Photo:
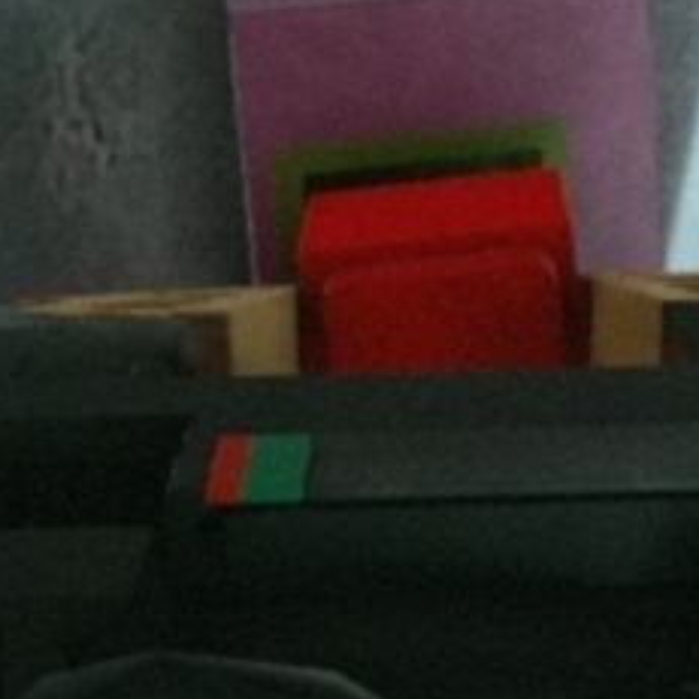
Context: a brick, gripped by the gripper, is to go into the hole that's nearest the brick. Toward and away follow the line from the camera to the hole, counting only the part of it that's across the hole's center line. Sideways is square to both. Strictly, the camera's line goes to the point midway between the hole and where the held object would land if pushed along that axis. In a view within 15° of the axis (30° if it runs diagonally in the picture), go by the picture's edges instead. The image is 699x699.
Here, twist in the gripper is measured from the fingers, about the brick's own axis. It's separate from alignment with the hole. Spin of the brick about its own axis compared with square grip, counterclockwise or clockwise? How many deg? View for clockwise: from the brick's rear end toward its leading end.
6° counterclockwise
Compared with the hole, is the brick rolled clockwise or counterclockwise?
Counterclockwise
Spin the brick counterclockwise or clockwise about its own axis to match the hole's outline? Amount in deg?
3° clockwise
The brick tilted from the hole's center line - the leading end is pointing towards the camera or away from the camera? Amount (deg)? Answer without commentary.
2° towards
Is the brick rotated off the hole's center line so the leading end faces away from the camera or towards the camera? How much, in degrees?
2° towards
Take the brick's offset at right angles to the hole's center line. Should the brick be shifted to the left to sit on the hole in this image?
Yes
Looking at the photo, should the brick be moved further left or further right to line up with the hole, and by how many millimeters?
Further left, 0.8 mm
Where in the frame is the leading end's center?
(449, 296)
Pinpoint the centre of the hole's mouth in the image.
(432, 278)
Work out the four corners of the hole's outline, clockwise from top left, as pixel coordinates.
(301, 175), (541, 147), (557, 375), (323, 409)
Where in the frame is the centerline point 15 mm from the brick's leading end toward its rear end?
(449, 347)
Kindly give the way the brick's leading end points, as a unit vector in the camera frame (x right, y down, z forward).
[-0.05, -0.24, 0.97]
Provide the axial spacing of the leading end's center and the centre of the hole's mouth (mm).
9.3
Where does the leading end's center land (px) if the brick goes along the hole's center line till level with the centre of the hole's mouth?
(438, 275)
